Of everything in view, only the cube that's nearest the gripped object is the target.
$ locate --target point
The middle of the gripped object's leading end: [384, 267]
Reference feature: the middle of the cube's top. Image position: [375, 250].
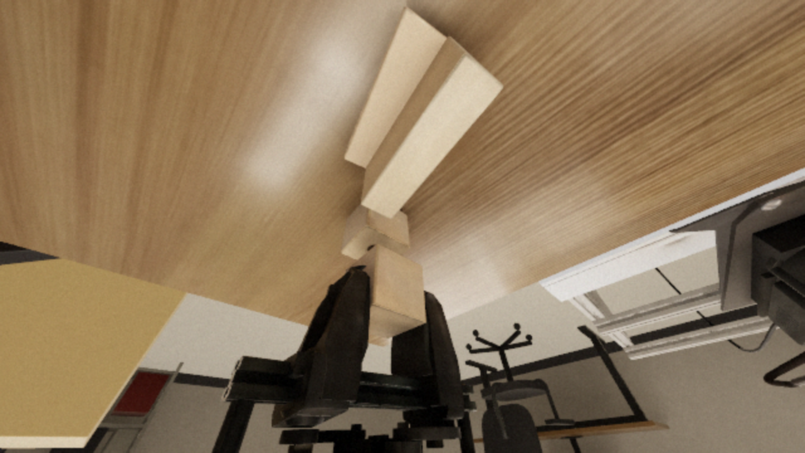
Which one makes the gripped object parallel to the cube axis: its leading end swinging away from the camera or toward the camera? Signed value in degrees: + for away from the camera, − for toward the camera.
3

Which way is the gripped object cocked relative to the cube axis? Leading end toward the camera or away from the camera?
Toward

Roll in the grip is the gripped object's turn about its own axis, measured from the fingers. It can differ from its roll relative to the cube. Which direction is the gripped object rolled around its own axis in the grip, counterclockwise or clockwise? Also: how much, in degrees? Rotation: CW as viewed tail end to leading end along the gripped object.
Clockwise, 2°

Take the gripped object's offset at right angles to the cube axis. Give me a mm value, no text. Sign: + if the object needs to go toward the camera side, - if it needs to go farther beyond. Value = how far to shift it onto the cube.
-3.0

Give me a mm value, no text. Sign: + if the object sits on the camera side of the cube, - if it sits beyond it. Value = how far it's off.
3.0

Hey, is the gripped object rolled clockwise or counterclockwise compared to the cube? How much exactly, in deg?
Clockwise, 1°

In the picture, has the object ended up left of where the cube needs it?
No

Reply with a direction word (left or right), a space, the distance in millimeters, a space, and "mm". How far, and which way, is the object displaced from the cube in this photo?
right 5.4 mm
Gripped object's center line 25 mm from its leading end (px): [382, 313]
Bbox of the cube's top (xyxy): [339, 225, 411, 271]
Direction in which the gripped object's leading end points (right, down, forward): [-0.02, -0.74, 0.67]
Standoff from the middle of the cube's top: 13.9 mm
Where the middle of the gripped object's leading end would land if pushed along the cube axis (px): [384, 247]
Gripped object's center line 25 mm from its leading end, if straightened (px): [383, 312]
